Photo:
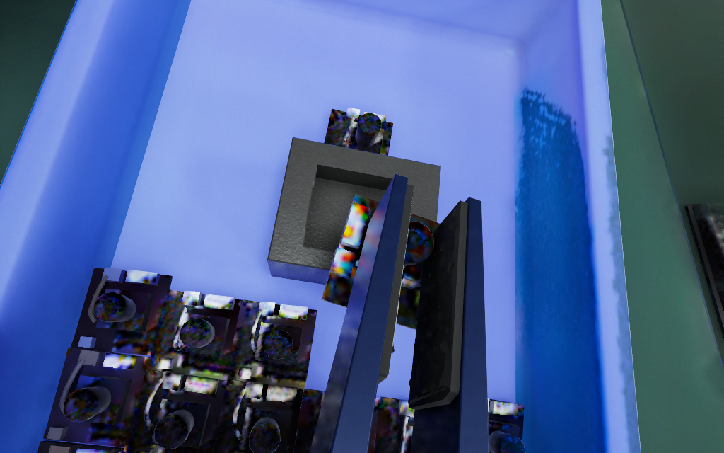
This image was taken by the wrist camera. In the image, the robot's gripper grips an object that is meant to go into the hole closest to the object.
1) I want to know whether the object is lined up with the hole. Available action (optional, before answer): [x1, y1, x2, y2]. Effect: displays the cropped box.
[170, 43, 580, 453]
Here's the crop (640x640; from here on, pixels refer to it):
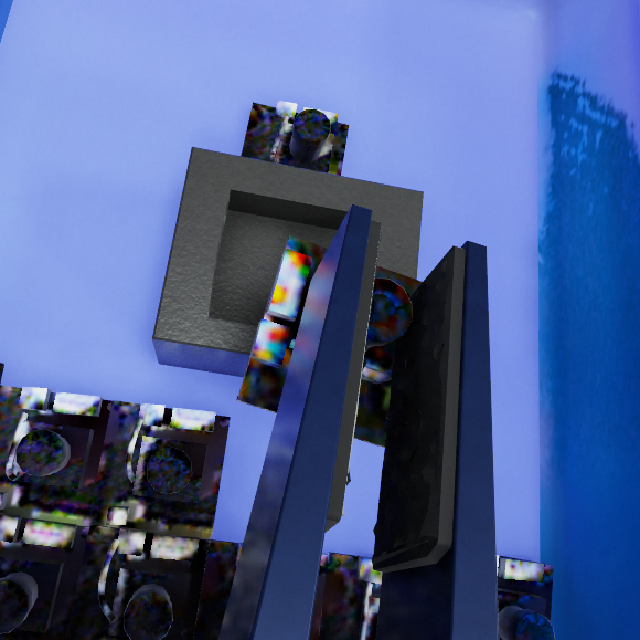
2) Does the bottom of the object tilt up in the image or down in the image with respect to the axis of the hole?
up
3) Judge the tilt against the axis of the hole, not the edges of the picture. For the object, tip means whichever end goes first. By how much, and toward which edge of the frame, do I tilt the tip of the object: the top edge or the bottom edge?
3.7° toward the bottom edge
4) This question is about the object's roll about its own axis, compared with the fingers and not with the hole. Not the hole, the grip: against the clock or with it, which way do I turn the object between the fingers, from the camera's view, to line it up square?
against
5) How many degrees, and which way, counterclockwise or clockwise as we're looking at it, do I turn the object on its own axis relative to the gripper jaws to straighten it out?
2.6 degrees counterclockwise
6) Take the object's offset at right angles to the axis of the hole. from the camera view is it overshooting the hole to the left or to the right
to the right
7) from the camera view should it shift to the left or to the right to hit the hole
to the left
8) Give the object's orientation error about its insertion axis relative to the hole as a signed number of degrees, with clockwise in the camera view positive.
8.5°
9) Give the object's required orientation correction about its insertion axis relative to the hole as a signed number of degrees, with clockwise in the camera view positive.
-8.5°
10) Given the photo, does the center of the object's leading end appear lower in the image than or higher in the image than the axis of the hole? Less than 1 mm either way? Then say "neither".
lower
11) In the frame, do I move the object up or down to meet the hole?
up
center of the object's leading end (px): (343, 344)
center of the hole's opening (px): (285, 263)
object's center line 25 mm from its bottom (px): (378, 324)
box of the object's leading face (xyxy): [236, 239, 440, 453]
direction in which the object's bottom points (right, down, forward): [-0.19, 0.23, 0.95]
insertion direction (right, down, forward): [-0.16, 0.29, 0.94]
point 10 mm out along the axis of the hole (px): (290, 251)
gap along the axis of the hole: 41.3 mm
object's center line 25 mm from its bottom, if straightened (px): (372, 316)
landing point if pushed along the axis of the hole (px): (311, 374)
